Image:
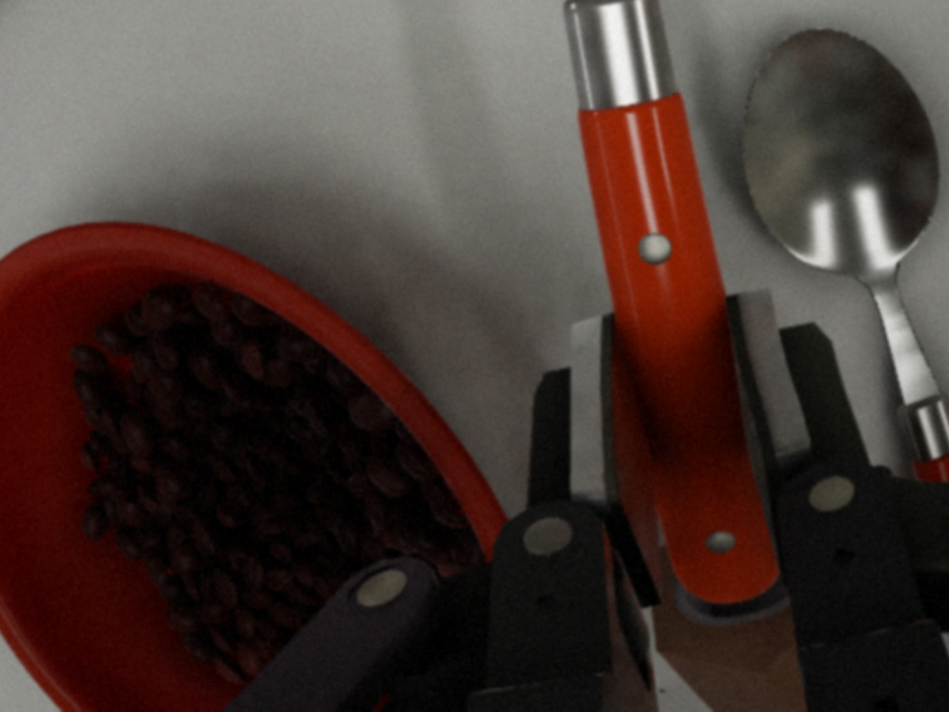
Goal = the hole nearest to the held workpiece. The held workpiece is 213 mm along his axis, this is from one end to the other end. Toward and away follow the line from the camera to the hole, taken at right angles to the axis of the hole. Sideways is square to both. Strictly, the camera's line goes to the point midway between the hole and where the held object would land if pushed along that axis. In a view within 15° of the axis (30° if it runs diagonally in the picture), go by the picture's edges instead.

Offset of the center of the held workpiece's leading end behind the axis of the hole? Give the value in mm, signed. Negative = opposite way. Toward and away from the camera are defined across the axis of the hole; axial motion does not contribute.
-10
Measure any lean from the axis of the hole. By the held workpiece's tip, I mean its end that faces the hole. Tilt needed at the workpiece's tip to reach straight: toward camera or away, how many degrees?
Away, 12°
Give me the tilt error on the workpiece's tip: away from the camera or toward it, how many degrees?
Toward the camera, 12°
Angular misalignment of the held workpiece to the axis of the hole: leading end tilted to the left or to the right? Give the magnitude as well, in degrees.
14° left
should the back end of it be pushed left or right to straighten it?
left
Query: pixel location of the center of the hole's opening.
(743, 576)
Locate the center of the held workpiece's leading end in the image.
(736, 592)
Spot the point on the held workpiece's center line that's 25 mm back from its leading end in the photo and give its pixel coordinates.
(709, 479)
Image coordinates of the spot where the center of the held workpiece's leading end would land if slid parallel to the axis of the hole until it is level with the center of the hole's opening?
(756, 622)
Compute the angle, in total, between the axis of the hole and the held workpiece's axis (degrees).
19
